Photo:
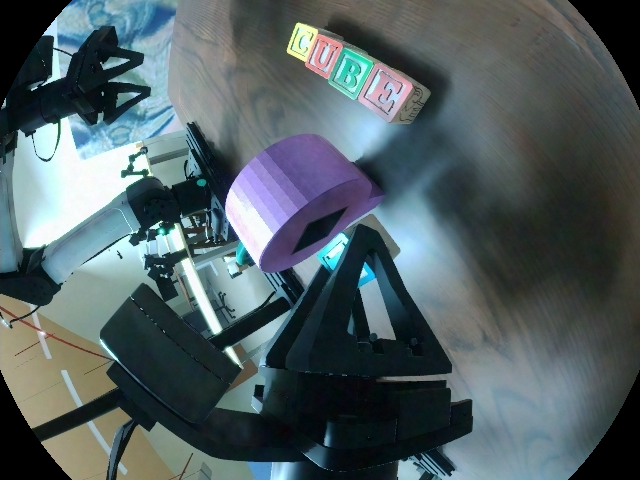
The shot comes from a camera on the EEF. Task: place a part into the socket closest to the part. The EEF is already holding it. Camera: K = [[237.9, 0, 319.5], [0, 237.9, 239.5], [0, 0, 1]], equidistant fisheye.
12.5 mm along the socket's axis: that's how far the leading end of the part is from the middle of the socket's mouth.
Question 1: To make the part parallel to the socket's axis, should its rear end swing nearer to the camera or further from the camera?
nearer
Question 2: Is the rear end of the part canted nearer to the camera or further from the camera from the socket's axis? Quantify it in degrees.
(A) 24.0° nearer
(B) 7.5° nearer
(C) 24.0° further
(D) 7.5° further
D
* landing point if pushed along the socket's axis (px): (330, 218)
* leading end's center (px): (343, 233)
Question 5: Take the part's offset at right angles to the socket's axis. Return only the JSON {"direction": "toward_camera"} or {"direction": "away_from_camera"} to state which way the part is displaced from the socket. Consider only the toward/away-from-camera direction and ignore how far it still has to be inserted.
{"direction": "toward_camera"}
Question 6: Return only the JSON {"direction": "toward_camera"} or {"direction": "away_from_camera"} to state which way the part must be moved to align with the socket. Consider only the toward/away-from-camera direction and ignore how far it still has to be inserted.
{"direction": "away_from_camera"}
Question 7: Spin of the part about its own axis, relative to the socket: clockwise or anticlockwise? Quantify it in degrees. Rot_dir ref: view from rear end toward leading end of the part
clockwise, 1.7°
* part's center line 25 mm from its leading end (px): (369, 267)
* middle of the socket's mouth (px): (319, 230)
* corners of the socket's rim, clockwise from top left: (308, 224), (345, 208), (327, 235), (293, 253)
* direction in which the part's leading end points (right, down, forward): [-0.60, -0.79, 0.13]
